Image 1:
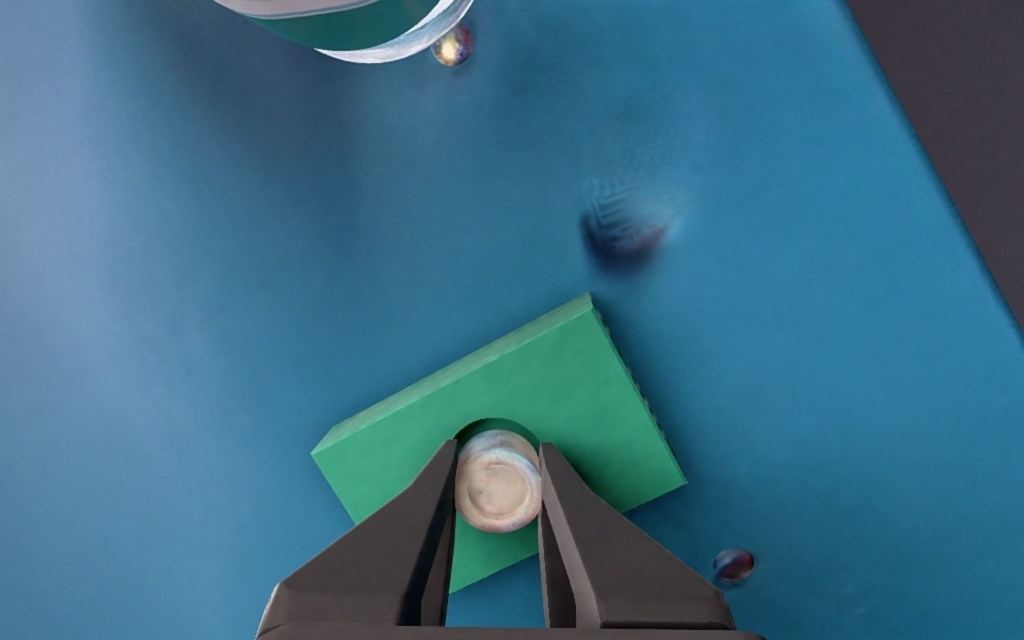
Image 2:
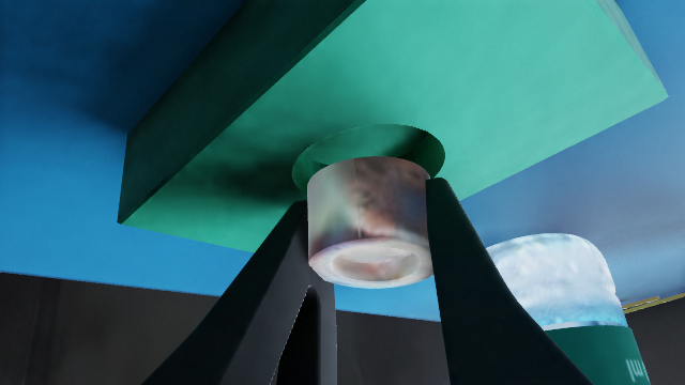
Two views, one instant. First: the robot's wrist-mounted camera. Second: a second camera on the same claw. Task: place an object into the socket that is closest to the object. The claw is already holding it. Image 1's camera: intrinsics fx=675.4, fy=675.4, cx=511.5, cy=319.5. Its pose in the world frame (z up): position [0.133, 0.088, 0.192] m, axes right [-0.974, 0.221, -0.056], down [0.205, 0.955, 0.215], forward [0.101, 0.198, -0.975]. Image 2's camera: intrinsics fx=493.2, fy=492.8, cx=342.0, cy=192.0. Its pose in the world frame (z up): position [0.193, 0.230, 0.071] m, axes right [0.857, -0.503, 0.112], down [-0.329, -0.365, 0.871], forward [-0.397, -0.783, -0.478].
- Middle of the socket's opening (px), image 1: [496, 466]
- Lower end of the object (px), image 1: [498, 468]
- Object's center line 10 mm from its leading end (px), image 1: [498, 486]
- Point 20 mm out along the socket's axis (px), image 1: [490, 502]
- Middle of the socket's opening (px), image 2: [368, 170]
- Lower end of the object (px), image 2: [368, 187]
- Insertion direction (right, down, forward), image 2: [-0.11, -0.87, 0.48]
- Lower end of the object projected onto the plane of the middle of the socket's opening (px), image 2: [366, 172]
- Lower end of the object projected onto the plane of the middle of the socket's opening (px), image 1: [499, 463]
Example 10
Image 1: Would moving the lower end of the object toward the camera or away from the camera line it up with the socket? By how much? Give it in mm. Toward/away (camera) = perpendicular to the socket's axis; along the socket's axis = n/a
0.8 mm away
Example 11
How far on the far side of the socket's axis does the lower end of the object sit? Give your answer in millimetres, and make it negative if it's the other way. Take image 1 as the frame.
-0.8
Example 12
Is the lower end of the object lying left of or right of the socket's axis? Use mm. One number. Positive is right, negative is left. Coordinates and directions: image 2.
-0.5
